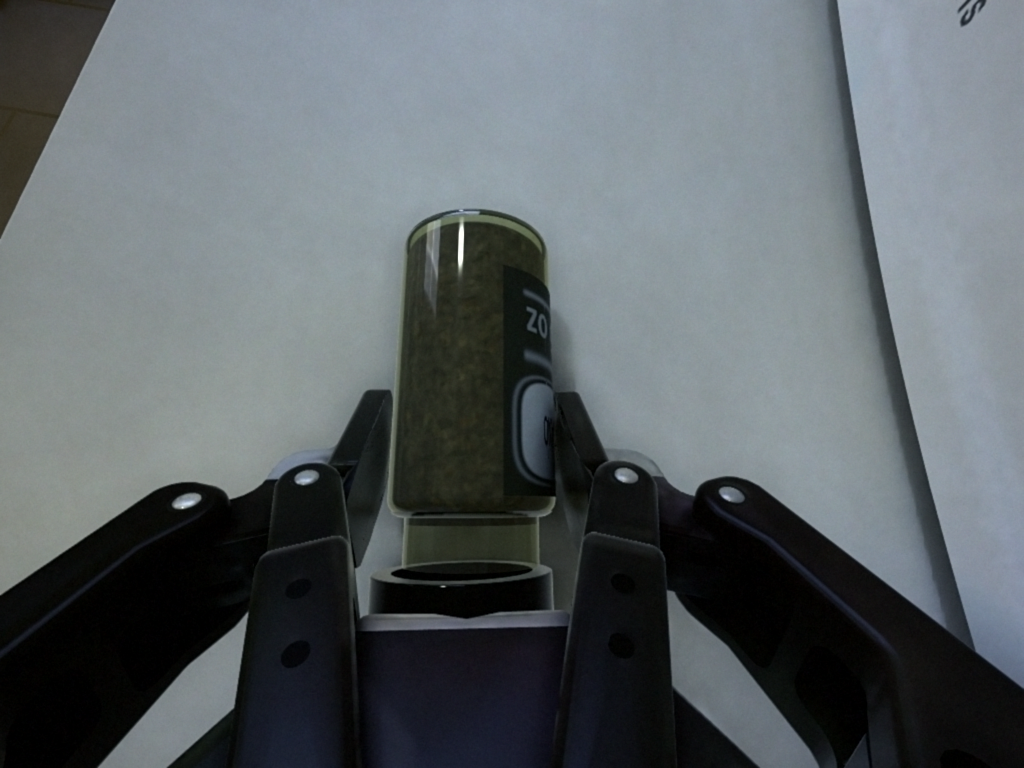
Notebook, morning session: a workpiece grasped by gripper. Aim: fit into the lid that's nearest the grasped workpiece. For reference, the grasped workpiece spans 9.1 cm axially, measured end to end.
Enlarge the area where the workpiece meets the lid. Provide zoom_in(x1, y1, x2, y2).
zoom_in(70, 170, 660, 760)
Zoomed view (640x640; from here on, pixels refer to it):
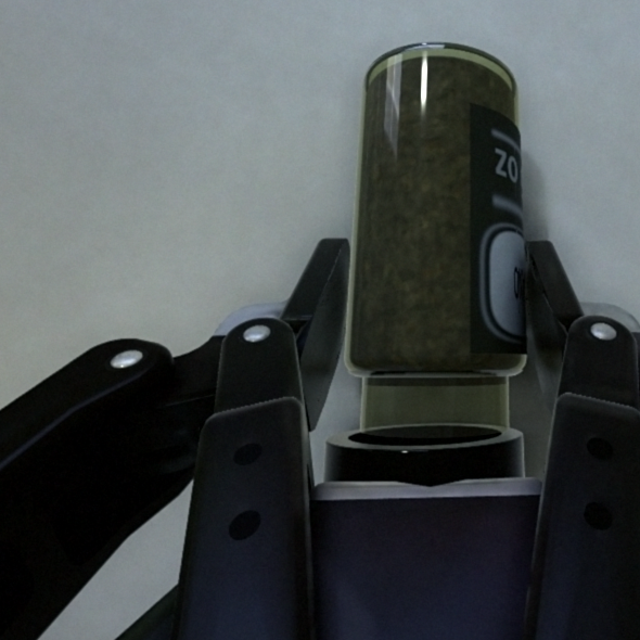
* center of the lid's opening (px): (426, 434)
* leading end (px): (435, 428)
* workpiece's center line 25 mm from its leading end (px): (437, 320)
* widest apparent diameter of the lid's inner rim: 154 px
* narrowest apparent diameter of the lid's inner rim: 20 px
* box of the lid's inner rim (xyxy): [347, 425, 501, 445]
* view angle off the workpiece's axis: 84°
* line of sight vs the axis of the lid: 83°
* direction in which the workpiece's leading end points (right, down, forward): [0.01, 0.96, -0.26]
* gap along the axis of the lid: 1.1 mm
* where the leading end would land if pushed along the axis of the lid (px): (435, 432)
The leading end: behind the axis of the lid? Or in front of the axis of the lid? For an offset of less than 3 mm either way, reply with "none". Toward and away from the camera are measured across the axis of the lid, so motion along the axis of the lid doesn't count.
none
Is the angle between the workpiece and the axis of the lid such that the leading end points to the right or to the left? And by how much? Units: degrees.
left, 1°
